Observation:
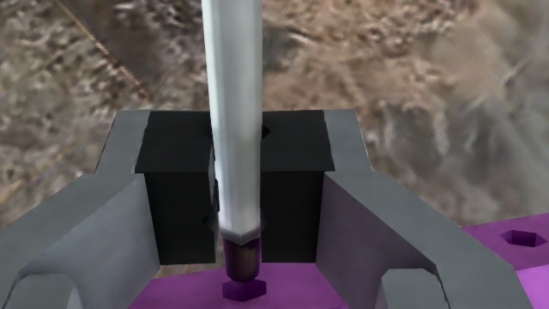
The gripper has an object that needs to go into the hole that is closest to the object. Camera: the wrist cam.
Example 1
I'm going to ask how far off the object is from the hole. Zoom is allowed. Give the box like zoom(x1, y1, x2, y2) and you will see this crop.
zoom(110, 69, 350, 309)
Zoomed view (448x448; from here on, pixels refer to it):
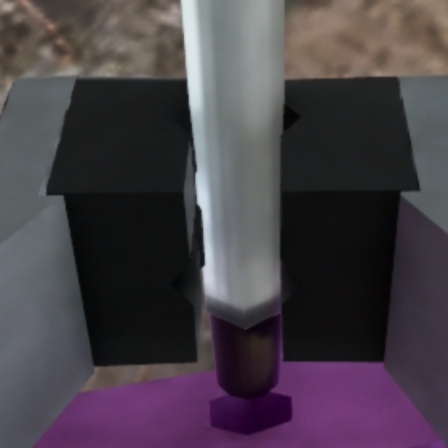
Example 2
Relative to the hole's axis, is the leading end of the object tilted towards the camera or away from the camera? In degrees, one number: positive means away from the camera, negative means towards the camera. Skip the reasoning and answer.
27
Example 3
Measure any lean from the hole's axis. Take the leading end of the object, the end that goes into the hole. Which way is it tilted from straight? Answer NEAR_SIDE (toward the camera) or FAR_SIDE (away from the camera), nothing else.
FAR_SIDE
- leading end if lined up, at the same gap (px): (247, 378)
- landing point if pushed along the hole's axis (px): (250, 409)
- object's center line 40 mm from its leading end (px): (236, 59)
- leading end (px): (248, 377)
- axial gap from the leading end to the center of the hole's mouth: 4 mm
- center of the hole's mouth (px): (249, 410)
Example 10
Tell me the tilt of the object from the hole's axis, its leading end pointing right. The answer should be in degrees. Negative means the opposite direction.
-1
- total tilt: 27°
